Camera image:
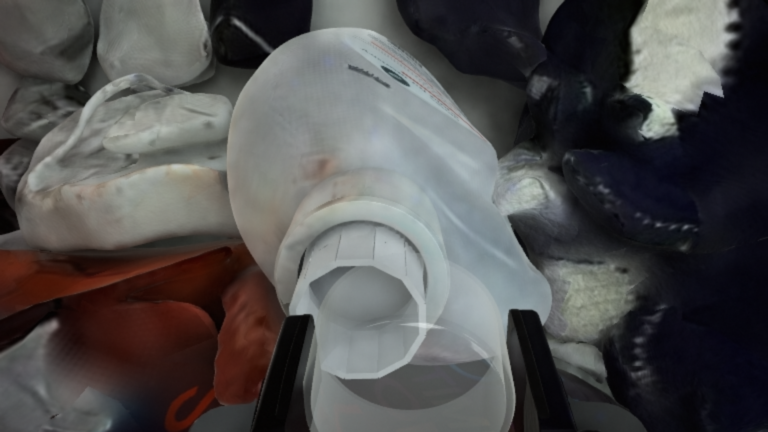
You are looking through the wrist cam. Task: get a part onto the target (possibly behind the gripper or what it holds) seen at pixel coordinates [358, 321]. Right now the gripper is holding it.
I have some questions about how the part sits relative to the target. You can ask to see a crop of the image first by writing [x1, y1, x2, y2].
[200, 40, 580, 420]
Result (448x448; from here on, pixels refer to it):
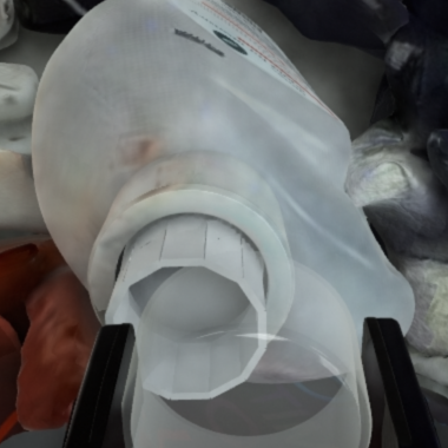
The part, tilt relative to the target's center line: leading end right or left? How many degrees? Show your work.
Leading end at (246, 350)
20 mm back along its center line: (246, 414)
If it were straight, that would be at (249, 410)
The difference has a component of 2.5 px left
At about 5.56 px/mm, that's 2.5 / 5.56 = 0.4 mm
Its tail end leans asin(0.4 / 20) = 1° that way, so its leading end points right
Answer: 1 degree right
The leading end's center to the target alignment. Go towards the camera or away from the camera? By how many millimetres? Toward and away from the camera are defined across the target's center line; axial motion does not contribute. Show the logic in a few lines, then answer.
Leading end at (246, 350), target at (186, 332)
Gap along the axis ≈ 22.4 mm
Pushed straight on, it lands at (243, 299)
Its miss has a component of 34.2 px towards the camera
Scale that way ≈ 3.68 px/mm
Offset = 34.2 / 3.68 = 9.3 mm
Answer: 9.3 mm away
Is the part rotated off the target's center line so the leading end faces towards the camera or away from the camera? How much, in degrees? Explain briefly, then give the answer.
Leading end at (246, 350)
20 mm back along its center line: (246, 414)
If it were straight, that would be at (249, 410)
The difference has a component of 3.8 px away from the camera
At about 4.66 px/mm, that's 3.8 / 4.66 = 0.8 mm
Its tail end leans asin(0.8 / 20) = 2° that way, so its leading end points towards the camera
Answer: 2 degrees towards
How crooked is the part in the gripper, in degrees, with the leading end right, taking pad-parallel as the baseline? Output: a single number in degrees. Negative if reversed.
0
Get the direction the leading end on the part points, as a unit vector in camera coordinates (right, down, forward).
[0.04, -0.38, 0.93]
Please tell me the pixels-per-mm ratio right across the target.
4.1
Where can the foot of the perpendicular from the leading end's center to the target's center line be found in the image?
(180, 386)
